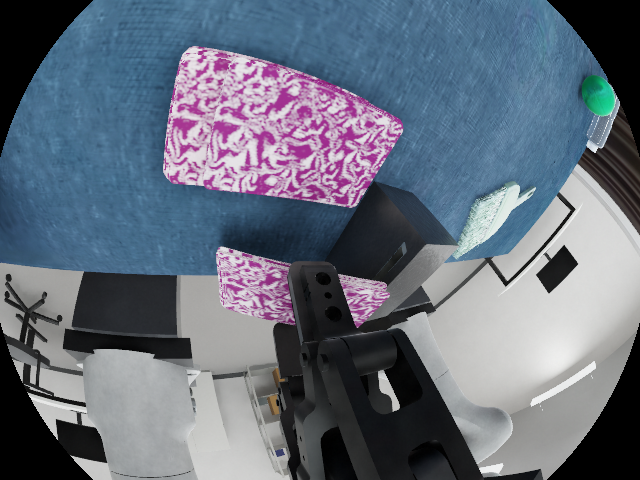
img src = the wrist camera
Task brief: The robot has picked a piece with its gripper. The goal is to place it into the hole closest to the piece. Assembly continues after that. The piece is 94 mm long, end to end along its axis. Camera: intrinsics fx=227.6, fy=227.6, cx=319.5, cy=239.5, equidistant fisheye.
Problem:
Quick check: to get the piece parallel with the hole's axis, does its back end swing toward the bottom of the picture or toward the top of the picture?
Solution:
down
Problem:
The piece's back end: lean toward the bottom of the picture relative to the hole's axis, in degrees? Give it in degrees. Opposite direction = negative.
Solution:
-18
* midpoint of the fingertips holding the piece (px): [297, 305]
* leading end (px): [370, 314]
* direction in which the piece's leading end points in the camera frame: [0.96, 0.23, 0.15]
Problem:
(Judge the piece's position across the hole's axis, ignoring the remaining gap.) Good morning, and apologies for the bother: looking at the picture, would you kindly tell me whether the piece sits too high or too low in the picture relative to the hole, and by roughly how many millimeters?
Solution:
Too low, by 19.3 mm
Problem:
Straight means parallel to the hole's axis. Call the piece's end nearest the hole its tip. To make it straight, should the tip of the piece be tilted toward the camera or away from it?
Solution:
The tip should be tilted 18° away from the camera.
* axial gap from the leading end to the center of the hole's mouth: 3.3 mm
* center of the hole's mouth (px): [374, 282]
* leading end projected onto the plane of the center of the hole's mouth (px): [374, 313]
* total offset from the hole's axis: 19.9 mm
